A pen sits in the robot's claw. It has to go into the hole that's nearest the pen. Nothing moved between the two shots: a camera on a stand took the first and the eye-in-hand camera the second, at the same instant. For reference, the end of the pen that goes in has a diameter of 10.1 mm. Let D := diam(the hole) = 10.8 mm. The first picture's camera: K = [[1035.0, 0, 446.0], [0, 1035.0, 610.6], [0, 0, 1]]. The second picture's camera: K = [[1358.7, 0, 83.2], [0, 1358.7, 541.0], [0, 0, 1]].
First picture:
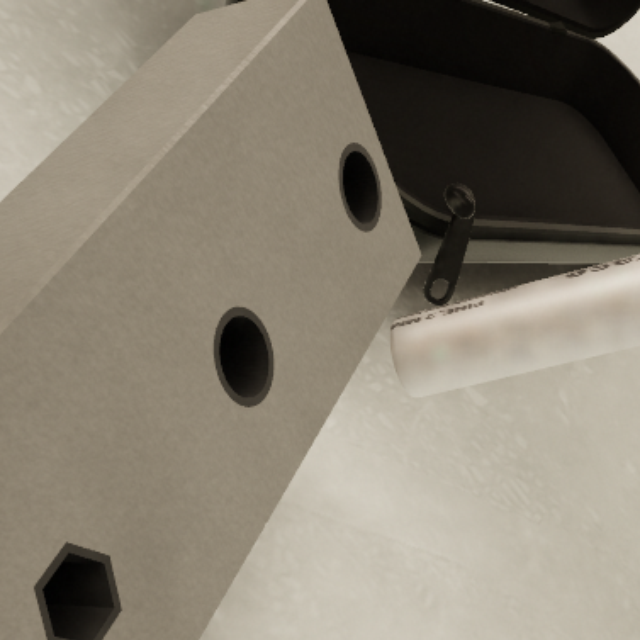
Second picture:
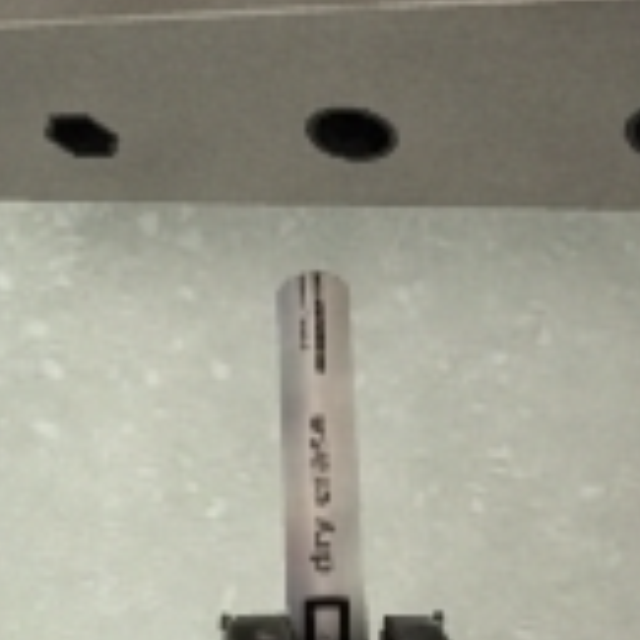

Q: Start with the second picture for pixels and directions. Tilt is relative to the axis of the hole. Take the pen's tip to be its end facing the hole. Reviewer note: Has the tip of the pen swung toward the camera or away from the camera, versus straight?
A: The tip has swung 6° away from the camera.
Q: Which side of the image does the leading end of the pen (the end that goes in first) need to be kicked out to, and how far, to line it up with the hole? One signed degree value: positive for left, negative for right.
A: -13°
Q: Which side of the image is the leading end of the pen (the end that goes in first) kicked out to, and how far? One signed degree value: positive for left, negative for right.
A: 13°
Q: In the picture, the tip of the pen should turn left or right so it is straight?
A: right
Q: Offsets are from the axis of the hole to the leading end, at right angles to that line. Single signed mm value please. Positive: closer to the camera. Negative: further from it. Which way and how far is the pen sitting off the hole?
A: -1.8
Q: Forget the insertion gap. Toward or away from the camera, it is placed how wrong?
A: Too far away from the camera
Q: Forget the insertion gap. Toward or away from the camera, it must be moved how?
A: Toward the camera
